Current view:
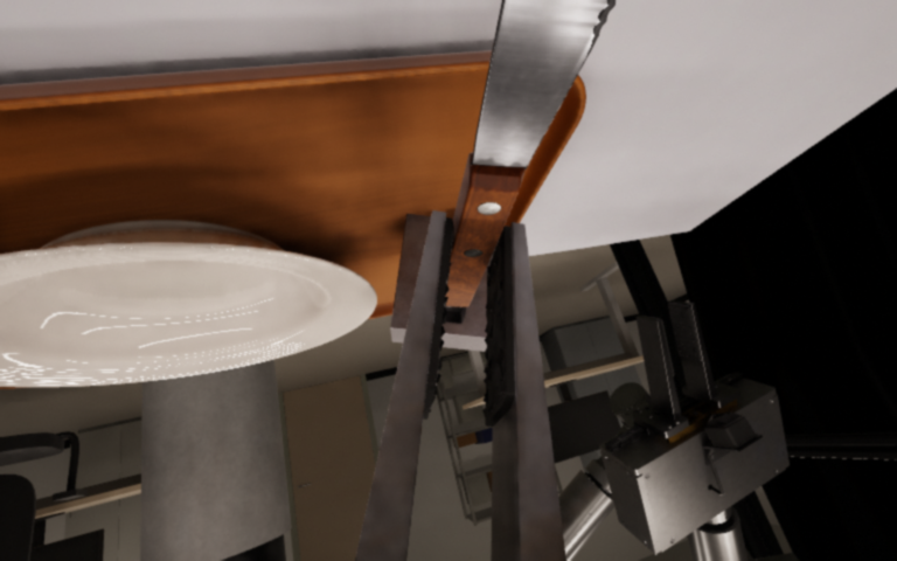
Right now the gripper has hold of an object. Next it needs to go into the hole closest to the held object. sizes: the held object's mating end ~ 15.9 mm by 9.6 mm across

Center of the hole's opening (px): (448, 310)
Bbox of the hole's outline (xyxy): [429, 297, 466, 323]
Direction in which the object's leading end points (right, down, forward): [-0.09, 0.34, 0.94]
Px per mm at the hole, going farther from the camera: 1.8
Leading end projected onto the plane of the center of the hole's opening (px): (447, 315)
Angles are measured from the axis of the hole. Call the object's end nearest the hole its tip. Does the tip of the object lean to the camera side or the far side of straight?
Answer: It leans to the far side, by 2°.
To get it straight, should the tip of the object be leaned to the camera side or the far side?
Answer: Lean it 2° to the camera side.
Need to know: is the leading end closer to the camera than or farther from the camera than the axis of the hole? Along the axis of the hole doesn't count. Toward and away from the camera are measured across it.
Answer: Closer
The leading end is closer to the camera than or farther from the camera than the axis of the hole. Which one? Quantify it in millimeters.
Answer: 2 mm closer
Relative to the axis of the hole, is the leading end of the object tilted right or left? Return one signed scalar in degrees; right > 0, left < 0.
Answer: 0
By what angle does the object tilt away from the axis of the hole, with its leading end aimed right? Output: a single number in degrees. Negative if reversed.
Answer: 0
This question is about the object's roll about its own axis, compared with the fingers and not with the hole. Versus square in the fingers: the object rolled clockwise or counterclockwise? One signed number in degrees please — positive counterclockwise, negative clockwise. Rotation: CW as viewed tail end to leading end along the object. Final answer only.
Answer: 6
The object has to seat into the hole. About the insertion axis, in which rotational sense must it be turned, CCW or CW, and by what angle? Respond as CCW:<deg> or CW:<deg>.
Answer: CW:5
